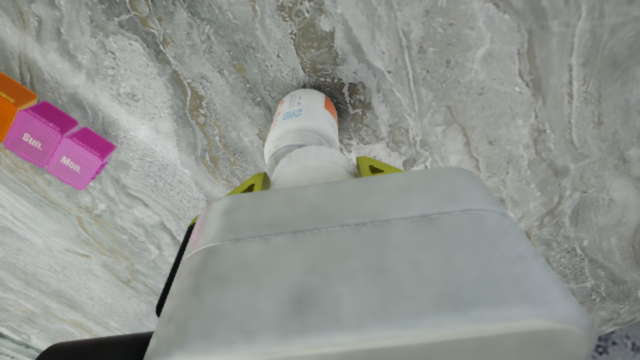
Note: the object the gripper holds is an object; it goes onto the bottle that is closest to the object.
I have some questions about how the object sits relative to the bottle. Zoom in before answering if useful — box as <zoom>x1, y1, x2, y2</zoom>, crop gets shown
<zoom>220, 90, 420, 290</zoom>
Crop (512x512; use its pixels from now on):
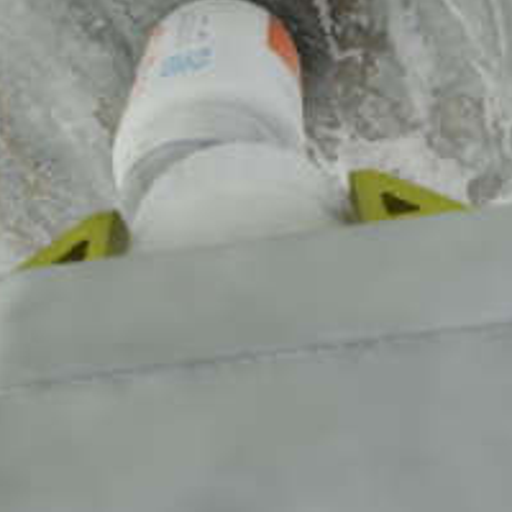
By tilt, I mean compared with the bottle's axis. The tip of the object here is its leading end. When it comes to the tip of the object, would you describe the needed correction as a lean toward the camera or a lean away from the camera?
Toward
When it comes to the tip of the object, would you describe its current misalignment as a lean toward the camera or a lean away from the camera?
Away
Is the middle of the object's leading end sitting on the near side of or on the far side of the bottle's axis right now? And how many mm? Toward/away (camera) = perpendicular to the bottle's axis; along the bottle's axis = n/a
Near side, 6 mm
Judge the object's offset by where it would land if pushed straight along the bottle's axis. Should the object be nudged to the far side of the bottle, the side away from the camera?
Yes
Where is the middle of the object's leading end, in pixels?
(244, 248)
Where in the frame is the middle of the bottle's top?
(203, 217)
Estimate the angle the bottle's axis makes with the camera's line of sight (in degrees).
32 degrees
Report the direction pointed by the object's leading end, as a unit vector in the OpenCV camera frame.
[-0.02, -0.43, 0.90]
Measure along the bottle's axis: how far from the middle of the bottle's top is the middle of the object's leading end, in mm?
18 mm
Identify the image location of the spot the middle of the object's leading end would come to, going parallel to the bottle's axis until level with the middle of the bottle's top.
(246, 197)
